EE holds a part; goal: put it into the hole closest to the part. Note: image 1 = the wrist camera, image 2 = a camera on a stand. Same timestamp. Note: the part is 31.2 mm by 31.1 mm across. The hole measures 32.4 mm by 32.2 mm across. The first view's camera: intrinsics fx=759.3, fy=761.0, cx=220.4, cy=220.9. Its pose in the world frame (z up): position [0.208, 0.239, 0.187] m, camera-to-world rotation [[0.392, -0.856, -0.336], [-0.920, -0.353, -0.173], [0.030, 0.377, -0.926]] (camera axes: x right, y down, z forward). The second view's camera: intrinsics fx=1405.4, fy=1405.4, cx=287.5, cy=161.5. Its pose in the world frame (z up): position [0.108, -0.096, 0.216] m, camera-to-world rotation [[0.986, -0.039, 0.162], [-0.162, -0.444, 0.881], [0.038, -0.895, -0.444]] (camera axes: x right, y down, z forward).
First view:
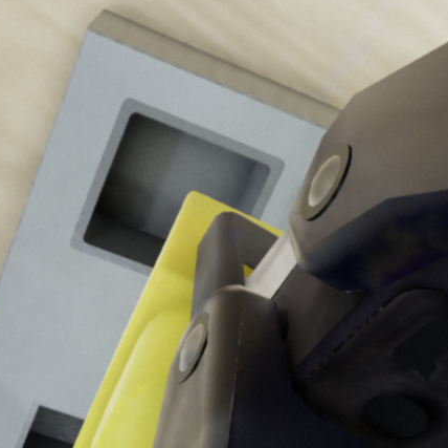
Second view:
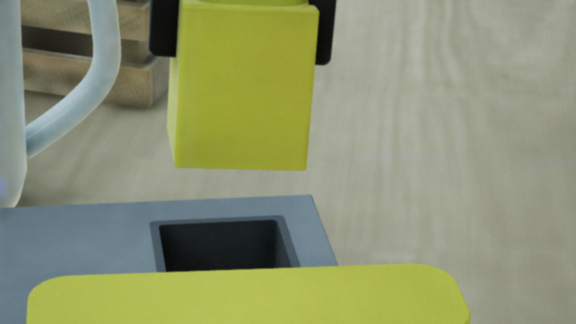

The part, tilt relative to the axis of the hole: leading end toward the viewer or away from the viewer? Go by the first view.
Away
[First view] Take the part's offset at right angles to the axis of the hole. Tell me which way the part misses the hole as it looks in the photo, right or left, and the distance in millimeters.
Right, 11 millimeters
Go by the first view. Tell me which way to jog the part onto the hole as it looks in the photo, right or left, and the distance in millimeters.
Left, 11 millimeters
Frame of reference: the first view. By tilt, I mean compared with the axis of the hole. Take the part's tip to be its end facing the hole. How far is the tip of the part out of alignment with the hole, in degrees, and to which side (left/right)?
5 degrees, right
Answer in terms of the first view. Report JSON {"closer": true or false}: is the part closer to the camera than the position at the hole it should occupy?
{"closer": false}
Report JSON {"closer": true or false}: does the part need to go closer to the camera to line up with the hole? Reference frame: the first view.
{"closer": true}
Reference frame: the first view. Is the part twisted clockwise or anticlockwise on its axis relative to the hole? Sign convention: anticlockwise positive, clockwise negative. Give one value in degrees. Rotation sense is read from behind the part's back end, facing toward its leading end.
-2
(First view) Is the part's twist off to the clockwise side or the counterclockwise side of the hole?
clockwise
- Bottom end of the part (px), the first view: (234, 301)
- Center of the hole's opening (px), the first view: (175, 204)
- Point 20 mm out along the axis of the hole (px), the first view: (172, 241)
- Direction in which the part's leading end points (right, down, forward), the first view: [0.06, -0.28, 0.96]
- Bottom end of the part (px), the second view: (234, 148)
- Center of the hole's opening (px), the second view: (225, 252)
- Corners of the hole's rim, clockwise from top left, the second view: (158, 224), (276, 219), (296, 280), (168, 287)
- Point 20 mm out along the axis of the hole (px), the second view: (226, 184)
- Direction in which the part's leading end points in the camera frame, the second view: [-0.08, 0.95, 0.32]
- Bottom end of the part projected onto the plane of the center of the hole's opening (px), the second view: (231, 276)
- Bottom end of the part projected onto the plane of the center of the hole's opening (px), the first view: (227, 224)
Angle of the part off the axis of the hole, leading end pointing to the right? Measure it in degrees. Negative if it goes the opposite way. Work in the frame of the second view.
-2
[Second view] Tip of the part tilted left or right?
Left
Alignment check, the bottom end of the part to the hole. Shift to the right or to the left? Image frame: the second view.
Left
